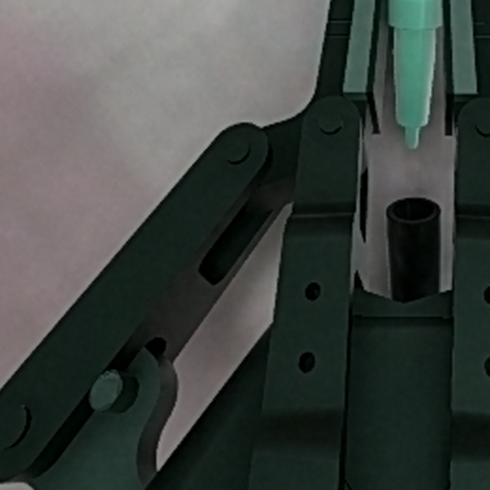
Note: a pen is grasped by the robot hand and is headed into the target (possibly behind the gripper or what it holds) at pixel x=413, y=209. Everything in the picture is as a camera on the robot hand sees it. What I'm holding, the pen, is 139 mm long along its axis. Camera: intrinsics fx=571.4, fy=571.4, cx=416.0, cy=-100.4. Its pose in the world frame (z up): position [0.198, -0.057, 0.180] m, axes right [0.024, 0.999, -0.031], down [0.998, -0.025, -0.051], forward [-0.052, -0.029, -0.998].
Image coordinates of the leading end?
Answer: [411, 147]
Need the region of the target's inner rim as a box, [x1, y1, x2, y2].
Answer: [392, 200, 434, 220]
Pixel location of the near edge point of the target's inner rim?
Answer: [413, 220]
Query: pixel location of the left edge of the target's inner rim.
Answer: [392, 210]
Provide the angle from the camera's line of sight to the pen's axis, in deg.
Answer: 64
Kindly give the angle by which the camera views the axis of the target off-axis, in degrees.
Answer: 65
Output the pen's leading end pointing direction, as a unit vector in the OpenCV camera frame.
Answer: [-0.03, 1.00, 0.05]
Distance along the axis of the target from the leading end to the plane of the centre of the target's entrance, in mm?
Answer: 18 mm
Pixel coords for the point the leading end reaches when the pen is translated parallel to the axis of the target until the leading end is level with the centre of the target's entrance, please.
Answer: [413, 212]
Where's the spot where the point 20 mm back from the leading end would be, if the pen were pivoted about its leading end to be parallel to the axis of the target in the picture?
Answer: [410, 77]
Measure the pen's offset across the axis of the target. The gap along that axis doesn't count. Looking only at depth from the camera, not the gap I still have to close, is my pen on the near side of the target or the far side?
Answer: It's on the near side.
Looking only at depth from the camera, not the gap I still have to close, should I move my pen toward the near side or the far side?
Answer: Toward the far side.
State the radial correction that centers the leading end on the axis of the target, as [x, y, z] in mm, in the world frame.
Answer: [0.0, 0.0, -1.7]
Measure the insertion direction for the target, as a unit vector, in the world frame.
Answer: [1.00, 0.00, 0.00]
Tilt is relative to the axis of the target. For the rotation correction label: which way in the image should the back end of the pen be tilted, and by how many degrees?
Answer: Left, 3°
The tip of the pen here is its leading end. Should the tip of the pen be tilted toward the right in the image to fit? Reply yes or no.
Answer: yes
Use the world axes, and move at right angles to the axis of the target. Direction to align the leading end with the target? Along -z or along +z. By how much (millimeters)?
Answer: 2 mm -z
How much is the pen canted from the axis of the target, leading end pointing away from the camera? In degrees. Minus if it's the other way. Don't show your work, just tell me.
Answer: 6
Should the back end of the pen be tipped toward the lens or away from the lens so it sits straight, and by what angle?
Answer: Away from the lens, 6°
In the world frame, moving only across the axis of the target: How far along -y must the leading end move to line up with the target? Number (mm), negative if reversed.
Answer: 0
